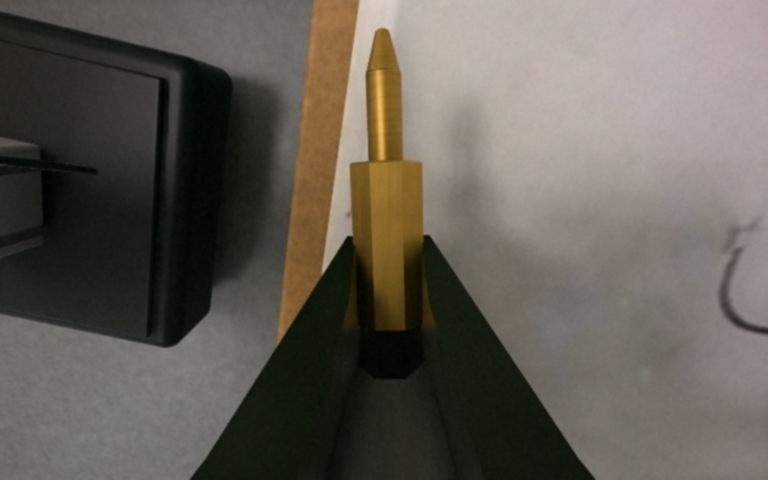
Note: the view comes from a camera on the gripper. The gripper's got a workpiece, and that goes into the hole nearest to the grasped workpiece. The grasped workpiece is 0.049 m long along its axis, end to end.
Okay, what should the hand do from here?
Swing the workpiece's tail end 28° closer to the camera, pivoting on its leading end. Shift the workpiece 2.9 mm closer to the camera. Then push it straight in.
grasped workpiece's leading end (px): [390, 319]
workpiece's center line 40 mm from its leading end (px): [383, 89]
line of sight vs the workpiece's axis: 70°
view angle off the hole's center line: 38°
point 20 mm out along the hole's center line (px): [387, 262]
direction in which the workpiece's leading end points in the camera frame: [0.03, 0.99, 0.14]
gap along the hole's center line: 4.0 mm
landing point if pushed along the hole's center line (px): [391, 333]
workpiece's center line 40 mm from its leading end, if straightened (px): [383, 90]
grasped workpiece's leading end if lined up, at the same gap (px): [389, 332]
